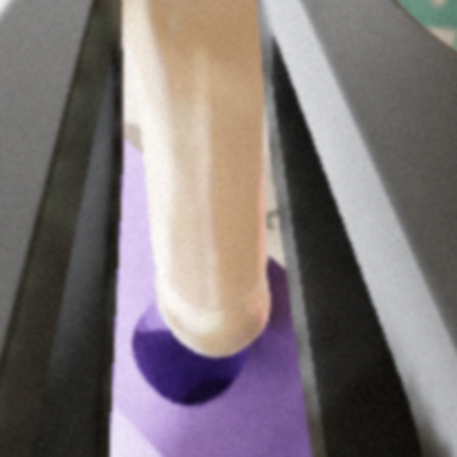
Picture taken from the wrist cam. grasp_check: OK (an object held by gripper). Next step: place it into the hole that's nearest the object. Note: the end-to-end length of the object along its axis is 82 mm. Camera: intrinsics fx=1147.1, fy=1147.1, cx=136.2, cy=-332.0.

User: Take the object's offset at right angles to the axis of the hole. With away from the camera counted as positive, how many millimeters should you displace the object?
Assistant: -3 mm

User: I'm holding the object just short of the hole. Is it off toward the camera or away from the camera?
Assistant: It's off away from the camera.

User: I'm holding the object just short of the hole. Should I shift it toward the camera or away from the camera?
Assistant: I should shift it toward the camera.

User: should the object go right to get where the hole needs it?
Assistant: no

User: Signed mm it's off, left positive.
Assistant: -4 mm

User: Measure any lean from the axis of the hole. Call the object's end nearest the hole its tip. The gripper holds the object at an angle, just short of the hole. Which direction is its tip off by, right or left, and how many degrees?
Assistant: Left, 8 degrees

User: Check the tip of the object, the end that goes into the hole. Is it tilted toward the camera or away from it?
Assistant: Away from it

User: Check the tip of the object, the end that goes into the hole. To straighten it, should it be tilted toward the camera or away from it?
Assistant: Toward the camera
